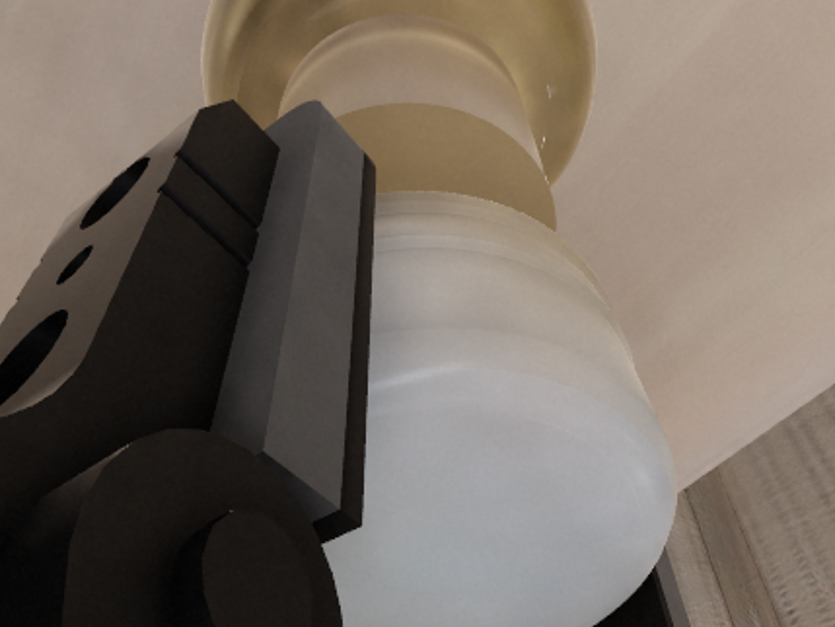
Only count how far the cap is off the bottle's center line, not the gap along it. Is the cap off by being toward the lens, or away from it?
Away from the lens, 2 mm.

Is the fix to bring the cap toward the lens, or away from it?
Toward the lens, 2 mm.

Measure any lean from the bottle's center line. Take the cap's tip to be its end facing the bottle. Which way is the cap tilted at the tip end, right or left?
Left

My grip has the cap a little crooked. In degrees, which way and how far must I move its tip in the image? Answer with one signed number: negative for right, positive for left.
-4°

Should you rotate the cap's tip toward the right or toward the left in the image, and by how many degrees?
Toward the right, 4°

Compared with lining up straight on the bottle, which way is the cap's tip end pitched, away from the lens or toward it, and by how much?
Away from the lens, 4°

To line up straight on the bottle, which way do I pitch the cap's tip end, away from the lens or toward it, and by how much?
Toward the lens, 4°

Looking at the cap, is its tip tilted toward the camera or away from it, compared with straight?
away
